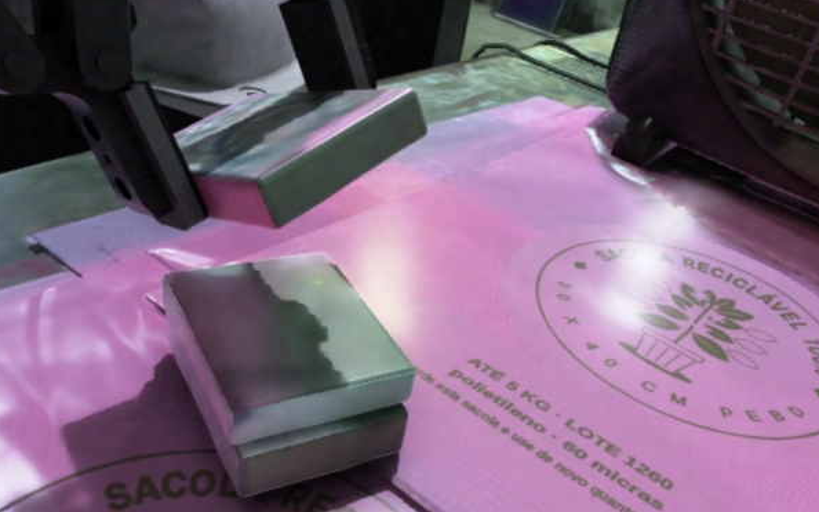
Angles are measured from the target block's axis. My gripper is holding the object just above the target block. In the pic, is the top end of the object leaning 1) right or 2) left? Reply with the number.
2
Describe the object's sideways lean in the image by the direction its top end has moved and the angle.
Left, 26.6°
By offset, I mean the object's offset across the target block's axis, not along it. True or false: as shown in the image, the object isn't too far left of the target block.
False
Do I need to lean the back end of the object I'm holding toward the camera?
Yes.
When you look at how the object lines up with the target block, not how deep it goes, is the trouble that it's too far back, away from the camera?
Yes
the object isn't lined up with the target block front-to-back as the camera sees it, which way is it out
back, away from the camera
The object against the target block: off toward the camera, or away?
away
